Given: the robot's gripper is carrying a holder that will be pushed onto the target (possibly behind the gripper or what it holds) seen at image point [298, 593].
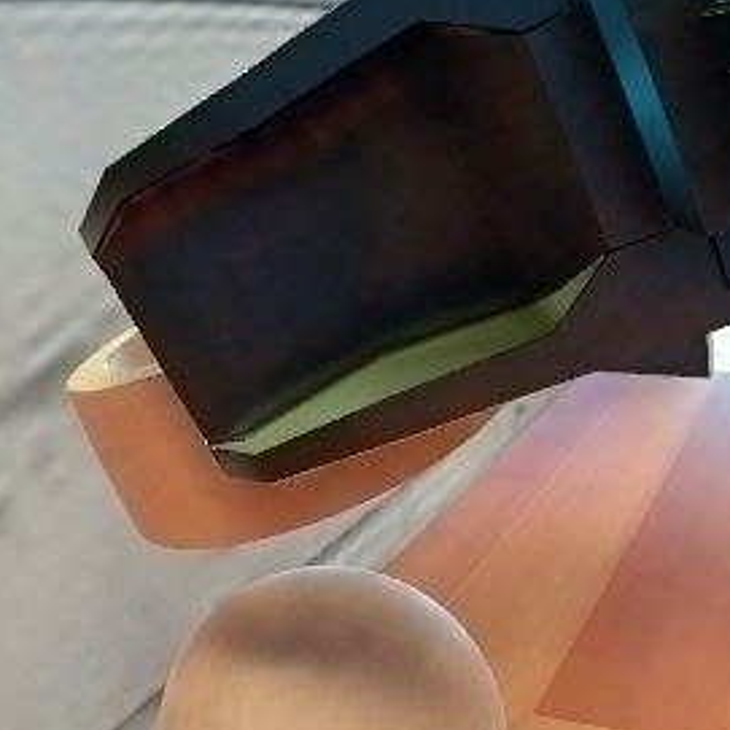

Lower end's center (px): (318, 433)
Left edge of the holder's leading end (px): (136, 510)
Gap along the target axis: 16 mm
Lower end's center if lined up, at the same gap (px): (271, 450)
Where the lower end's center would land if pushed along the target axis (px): (341, 573)
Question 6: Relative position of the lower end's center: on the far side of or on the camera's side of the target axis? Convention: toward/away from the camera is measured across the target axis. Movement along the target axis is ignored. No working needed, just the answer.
Far side
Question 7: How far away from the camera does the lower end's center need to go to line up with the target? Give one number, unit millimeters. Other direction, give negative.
-2
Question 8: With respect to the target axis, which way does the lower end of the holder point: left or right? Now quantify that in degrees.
Right, 13°
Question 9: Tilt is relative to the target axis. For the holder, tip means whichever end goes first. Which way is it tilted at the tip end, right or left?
right
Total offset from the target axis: 6 mm
